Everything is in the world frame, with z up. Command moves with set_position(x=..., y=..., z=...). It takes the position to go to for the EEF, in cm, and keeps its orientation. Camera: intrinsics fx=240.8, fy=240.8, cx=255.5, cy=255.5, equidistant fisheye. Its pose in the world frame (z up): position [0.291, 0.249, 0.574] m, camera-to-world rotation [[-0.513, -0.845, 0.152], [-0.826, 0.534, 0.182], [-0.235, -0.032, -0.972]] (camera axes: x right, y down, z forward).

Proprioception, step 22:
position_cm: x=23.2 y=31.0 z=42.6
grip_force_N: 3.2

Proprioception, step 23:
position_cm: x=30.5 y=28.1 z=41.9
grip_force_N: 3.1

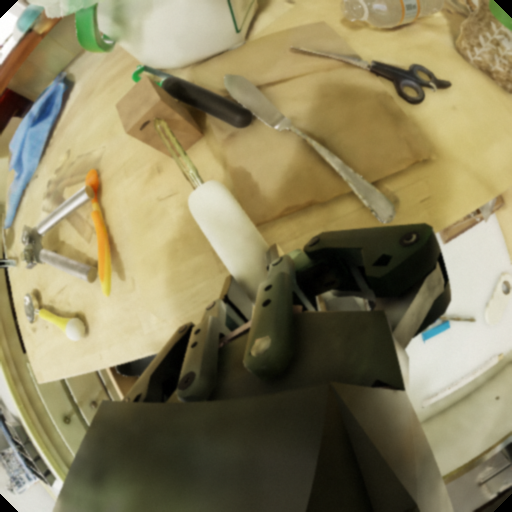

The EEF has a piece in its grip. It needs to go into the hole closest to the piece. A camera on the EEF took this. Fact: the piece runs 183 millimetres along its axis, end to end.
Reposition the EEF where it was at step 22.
set_position(x=23.2, y=31.0, z=42.6)

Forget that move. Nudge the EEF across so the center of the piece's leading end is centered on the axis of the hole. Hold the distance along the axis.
set_position(x=30.5, y=29.1, z=41.8)

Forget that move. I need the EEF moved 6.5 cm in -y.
set_position(x=30.5, y=21.6, z=41.9)
